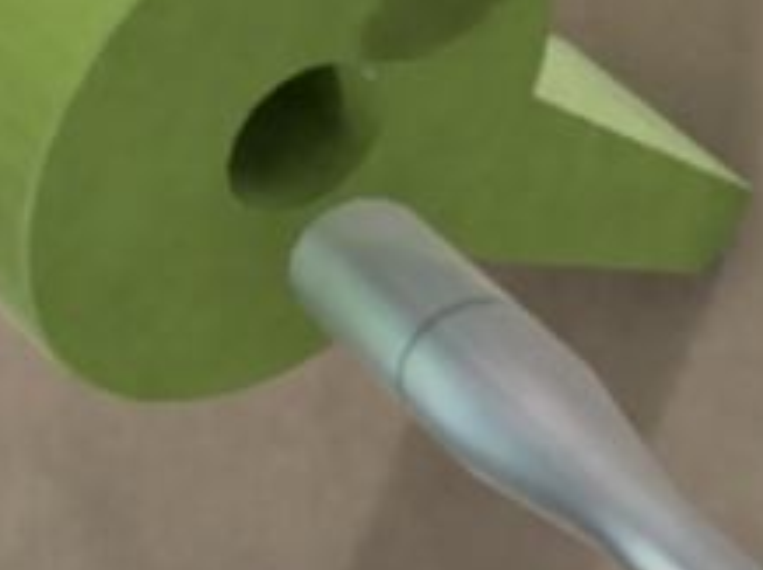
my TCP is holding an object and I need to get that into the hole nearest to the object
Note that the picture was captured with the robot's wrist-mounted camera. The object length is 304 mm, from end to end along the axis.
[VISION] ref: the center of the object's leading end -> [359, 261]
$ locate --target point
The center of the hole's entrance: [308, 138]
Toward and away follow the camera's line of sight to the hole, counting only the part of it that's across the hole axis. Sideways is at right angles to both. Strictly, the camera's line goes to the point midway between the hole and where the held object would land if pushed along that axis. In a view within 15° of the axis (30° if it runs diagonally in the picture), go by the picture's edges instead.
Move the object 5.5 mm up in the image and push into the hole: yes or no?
No. Swing the object's back end 16.2 degrees farther from the camera, pivoting on its leading end. Then make that move, and slide it straight in.
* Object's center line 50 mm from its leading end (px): [665, 535]
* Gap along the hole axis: 13.6 mm
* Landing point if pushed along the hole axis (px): [269, 181]
